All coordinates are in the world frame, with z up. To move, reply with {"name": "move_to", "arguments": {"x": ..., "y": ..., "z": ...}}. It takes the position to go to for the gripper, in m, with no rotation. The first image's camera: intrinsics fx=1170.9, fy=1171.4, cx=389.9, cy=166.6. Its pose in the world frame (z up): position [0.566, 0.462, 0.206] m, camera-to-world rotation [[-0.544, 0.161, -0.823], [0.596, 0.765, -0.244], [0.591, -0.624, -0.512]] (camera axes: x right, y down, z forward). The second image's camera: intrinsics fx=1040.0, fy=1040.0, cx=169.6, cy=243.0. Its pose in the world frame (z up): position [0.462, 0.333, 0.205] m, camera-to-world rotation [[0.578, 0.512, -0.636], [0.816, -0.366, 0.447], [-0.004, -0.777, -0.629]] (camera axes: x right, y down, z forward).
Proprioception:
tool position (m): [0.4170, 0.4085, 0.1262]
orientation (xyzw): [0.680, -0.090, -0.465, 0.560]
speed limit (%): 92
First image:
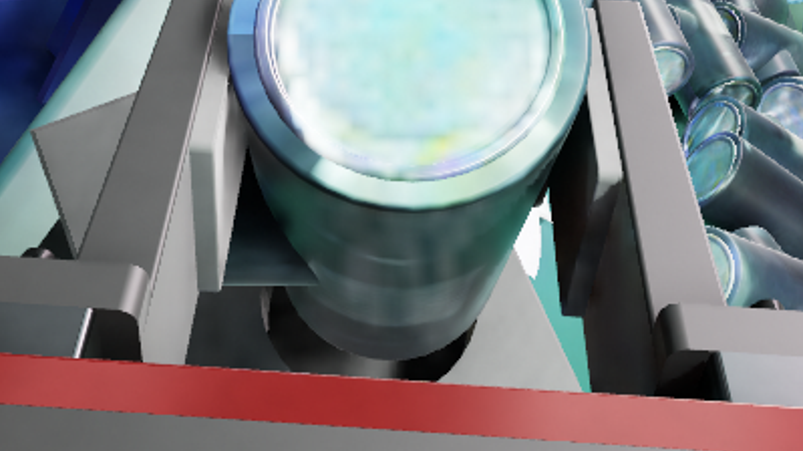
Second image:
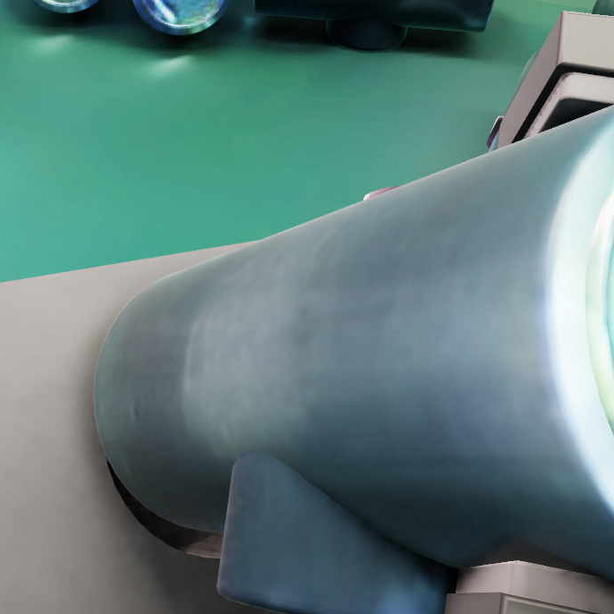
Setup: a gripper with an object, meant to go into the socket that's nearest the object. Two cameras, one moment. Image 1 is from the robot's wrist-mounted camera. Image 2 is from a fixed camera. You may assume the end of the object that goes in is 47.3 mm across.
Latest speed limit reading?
92%
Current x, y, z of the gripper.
[0.4170, 0.4085, 0.1262]
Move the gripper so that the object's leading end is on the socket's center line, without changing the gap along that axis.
{"name": "move_to", "arguments": {"x": 0.4221, "y": 0.4118, "z": 0.1211}}
